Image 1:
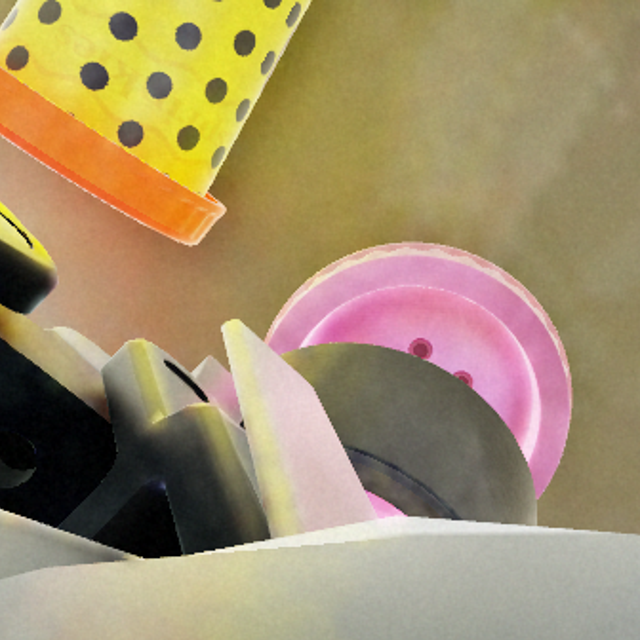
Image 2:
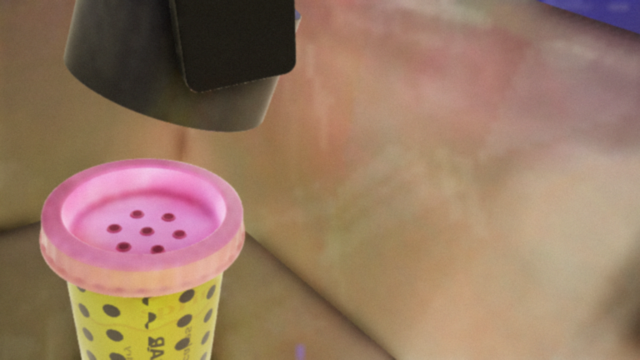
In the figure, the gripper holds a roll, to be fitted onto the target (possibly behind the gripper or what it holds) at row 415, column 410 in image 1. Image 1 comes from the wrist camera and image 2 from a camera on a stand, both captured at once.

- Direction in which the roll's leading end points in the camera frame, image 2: [-0.37, 0.85, 0.37]
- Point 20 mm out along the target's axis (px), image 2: [145, 134]
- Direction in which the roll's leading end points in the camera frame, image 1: [0.24, -0.47, 0.85]
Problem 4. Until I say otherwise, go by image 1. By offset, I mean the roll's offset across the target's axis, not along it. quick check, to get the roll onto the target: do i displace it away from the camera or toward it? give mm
toward the camera, 3.0 mm
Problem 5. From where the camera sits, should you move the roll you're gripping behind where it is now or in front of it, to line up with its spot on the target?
In front
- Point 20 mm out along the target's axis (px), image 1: [405, 453]
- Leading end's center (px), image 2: [169, 86]
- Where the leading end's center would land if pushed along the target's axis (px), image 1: [379, 428]
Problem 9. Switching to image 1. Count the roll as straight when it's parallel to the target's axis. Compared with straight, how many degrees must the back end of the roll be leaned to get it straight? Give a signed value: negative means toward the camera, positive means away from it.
-12.3°
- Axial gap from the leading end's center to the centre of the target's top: 33.0 mm
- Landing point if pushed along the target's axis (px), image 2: [168, 205]
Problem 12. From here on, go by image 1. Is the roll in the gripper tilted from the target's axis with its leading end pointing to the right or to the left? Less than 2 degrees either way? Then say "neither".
Right
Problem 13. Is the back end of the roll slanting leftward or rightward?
It slants leftward.
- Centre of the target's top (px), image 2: [146, 203]
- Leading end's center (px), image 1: [365, 499]
